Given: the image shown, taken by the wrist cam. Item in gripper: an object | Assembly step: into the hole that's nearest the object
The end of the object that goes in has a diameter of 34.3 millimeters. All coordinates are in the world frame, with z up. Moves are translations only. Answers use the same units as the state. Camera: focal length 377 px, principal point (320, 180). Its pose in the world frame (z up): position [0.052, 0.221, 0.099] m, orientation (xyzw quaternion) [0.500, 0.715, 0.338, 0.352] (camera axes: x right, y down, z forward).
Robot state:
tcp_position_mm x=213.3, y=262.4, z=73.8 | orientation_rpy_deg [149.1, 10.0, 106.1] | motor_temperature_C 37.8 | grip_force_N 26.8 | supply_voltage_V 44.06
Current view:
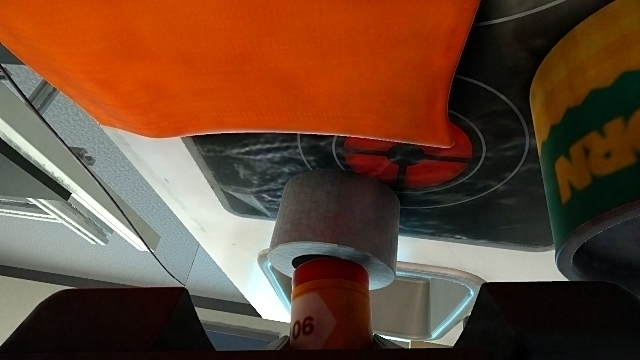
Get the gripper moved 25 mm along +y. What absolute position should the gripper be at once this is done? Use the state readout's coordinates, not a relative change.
x=213.3, y=287.4, z=73.8

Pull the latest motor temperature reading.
37.8 C
